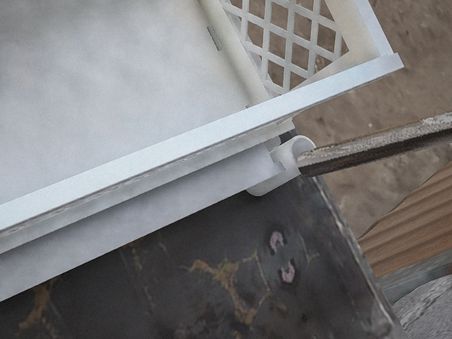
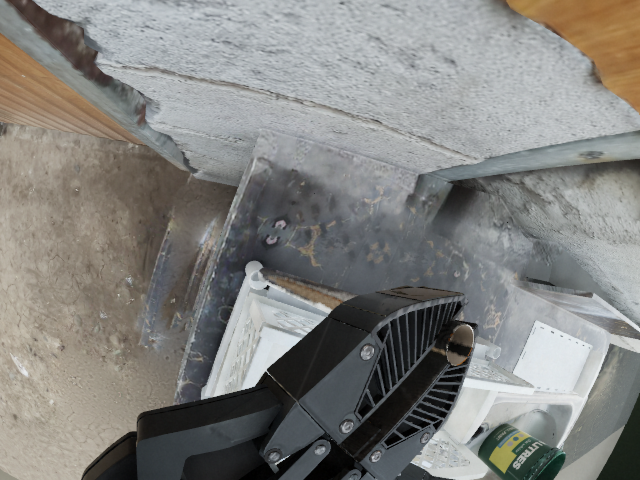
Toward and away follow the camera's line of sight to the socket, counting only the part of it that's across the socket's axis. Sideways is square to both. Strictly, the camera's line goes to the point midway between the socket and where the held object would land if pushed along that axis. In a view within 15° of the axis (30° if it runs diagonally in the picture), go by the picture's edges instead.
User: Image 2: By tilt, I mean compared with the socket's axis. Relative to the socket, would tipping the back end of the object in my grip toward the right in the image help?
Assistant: No

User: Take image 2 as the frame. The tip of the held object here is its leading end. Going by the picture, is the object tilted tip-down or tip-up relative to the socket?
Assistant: tip-down

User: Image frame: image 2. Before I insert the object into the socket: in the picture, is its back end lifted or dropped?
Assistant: Lifted

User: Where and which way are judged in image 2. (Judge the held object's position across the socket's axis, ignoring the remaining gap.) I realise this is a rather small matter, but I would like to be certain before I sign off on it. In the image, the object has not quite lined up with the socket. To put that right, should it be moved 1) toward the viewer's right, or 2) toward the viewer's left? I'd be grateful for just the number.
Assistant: 2

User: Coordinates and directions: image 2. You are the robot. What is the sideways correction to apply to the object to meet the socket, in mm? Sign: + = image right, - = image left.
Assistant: -6.6 mm

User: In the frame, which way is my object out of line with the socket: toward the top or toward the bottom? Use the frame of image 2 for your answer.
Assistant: top

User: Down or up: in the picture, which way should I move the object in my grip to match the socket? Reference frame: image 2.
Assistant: down
